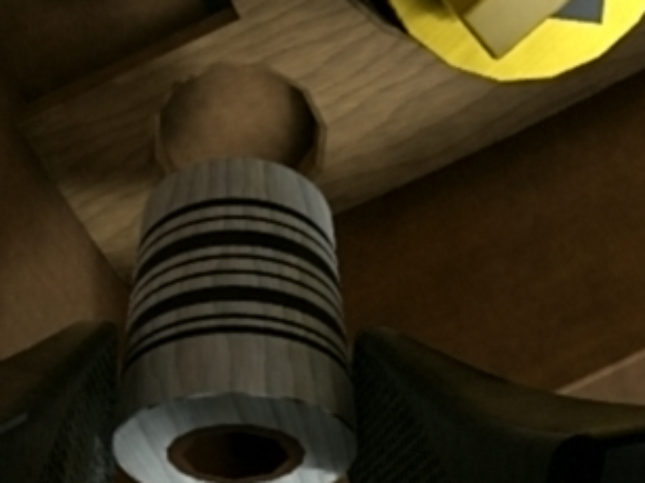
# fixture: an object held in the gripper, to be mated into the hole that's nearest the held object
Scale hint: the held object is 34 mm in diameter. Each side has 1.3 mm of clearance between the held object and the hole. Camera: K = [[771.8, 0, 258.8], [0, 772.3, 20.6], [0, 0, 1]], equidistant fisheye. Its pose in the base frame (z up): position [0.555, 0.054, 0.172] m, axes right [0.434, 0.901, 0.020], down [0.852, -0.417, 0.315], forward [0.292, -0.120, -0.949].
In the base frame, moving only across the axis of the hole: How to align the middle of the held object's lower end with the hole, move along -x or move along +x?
+x
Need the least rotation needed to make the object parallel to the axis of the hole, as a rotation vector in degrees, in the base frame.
[-5, -10, 0]
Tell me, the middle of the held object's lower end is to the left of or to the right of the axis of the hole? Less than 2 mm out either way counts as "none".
none
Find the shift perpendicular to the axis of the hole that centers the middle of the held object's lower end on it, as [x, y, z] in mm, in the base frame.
[1.9, -1.0, 0.0]
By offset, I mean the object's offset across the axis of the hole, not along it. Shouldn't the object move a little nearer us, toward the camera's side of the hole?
No
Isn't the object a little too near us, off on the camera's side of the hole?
Yes
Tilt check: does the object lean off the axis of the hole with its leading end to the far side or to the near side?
near side
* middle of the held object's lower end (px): (236, 228)
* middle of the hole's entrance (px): (237, 145)
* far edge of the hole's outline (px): (236, 219)
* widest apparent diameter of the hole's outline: 174 px
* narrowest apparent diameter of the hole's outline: 153 px
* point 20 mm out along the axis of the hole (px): (236, 191)
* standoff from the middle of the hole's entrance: 37 mm
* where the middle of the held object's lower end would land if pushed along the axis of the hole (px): (237, 136)
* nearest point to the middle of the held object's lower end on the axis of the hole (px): (236, 238)
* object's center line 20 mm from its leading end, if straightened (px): (235, 298)
